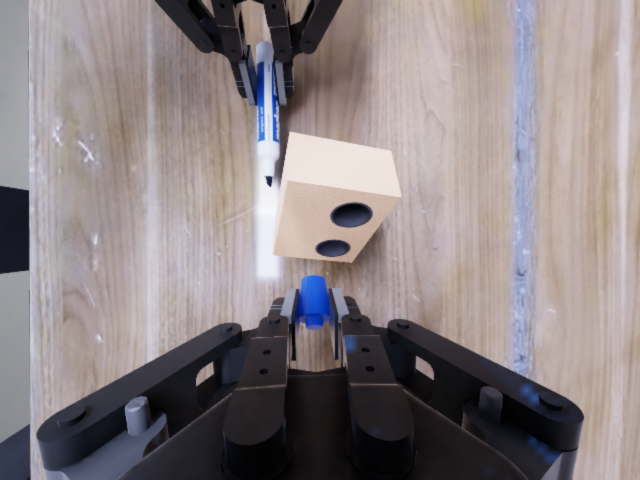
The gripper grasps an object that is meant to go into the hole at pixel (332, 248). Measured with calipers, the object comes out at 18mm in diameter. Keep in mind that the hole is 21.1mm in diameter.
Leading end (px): x=313, y=280
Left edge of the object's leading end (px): x=300, y=281
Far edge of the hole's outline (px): x=332, y=256
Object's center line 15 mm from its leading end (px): x=314, y=304
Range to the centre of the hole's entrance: 18.4 cm
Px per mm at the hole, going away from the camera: 0.7
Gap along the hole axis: 25.9 mm
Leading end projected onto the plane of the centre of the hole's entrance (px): x=313, y=244

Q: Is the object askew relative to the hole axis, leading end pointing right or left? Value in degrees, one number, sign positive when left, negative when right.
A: 1

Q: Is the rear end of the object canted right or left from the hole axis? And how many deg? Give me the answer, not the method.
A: 1° right

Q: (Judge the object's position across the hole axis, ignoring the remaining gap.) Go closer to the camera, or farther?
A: Farther.
